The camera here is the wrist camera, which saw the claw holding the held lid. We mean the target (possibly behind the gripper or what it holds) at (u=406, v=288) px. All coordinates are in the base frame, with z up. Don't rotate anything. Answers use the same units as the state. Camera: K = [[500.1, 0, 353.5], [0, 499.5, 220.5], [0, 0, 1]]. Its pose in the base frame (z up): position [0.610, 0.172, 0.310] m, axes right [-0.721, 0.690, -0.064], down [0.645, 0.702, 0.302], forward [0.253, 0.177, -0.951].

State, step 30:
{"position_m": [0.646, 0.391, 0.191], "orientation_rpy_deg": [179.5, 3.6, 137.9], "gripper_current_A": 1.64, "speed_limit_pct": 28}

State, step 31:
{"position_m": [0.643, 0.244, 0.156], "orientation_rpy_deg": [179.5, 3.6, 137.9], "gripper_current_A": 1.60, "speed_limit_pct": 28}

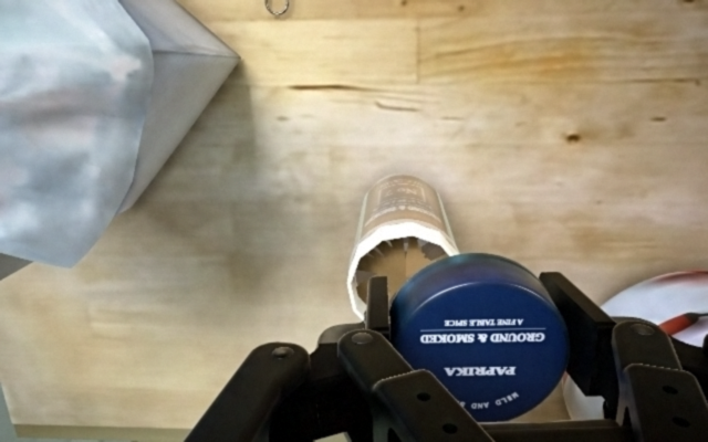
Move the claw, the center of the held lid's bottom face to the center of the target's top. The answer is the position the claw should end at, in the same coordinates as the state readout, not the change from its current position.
[0.659, 0.234, 0.121]
